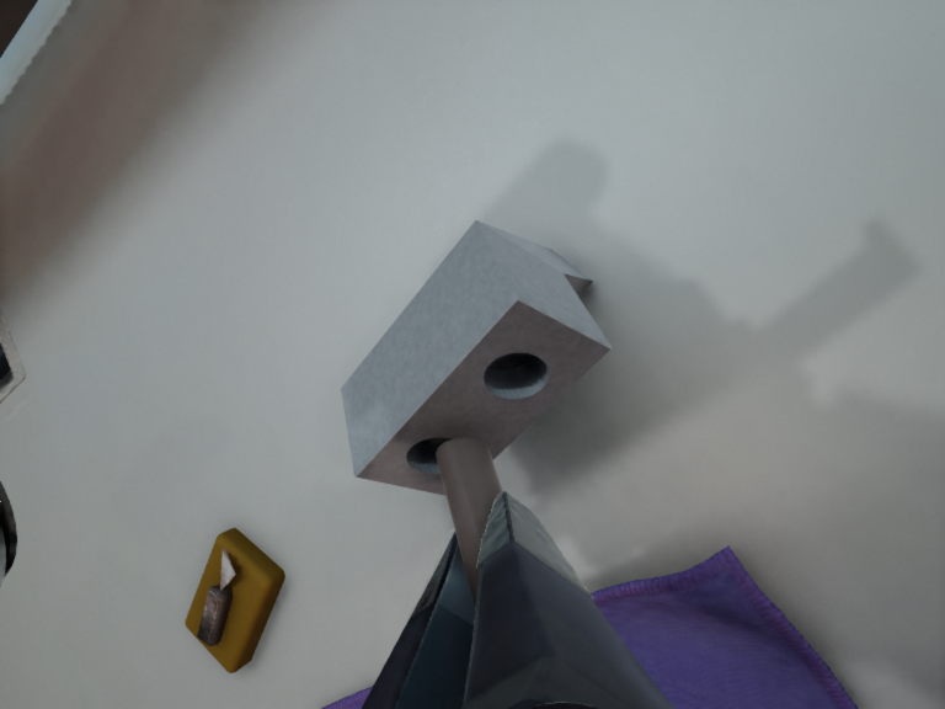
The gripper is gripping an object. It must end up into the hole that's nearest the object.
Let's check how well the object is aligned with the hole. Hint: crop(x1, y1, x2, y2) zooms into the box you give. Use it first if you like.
crop(360, 350, 570, 560)
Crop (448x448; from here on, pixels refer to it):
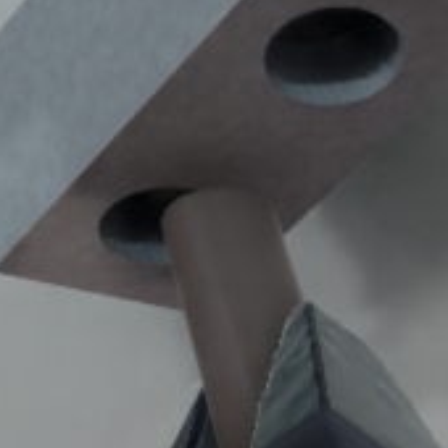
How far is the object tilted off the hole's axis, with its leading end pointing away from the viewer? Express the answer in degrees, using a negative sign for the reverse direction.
1
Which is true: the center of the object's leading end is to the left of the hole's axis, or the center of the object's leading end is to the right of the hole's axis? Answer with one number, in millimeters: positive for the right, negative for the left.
6.6
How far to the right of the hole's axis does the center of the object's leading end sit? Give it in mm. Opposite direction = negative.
6.6
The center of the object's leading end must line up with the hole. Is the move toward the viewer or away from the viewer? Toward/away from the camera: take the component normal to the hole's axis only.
away
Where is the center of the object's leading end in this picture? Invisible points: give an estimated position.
[219, 218]
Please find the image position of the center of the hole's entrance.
[166, 227]
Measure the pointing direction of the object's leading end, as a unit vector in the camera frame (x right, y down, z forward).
[-0.25, -0.67, 0.69]
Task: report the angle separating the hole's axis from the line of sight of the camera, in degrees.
55 degrees
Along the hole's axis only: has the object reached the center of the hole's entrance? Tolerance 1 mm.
no
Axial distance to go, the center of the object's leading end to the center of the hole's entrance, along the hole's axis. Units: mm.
6.0 mm
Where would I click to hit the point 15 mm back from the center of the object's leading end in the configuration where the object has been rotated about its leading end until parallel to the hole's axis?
[253, 322]
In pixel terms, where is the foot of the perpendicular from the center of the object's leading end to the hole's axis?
[177, 264]
